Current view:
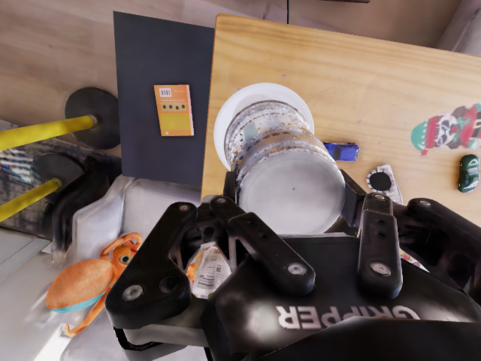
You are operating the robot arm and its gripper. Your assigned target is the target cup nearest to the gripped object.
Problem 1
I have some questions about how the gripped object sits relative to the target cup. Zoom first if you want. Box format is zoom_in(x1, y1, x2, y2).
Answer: zoom_in(170, 0, 380, 210)
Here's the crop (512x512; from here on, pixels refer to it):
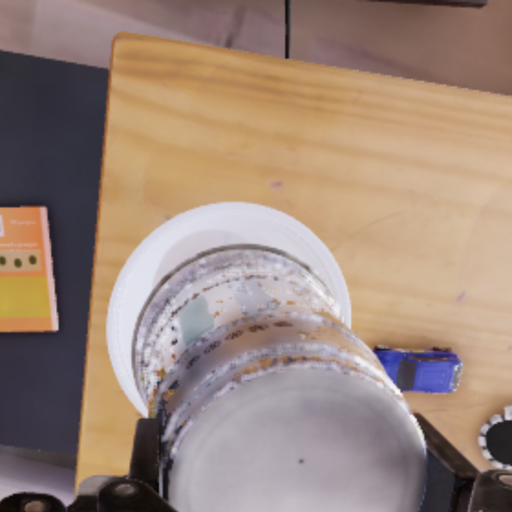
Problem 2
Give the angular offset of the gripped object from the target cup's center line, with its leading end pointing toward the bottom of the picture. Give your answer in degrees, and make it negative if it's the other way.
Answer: -1.4
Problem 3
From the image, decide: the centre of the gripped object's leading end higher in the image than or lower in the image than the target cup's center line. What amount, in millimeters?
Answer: 5 mm lower
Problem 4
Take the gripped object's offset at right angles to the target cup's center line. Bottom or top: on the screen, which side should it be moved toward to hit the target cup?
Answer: top
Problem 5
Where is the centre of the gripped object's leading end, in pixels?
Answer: (238, 356)
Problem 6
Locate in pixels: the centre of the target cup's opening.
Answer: (228, 335)
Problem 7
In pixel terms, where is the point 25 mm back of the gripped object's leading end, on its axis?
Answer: (245, 373)
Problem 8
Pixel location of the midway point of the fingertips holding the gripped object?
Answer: (272, 438)
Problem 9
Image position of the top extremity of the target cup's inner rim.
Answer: (233, 209)
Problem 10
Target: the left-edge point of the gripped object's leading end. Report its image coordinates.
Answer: (131, 356)
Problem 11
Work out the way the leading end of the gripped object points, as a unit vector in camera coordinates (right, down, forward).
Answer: [0.00, -0.41, 0.91]
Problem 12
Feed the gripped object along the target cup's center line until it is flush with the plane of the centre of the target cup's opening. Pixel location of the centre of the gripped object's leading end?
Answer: (233, 345)
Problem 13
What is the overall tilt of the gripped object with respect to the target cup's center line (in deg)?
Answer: 1.5
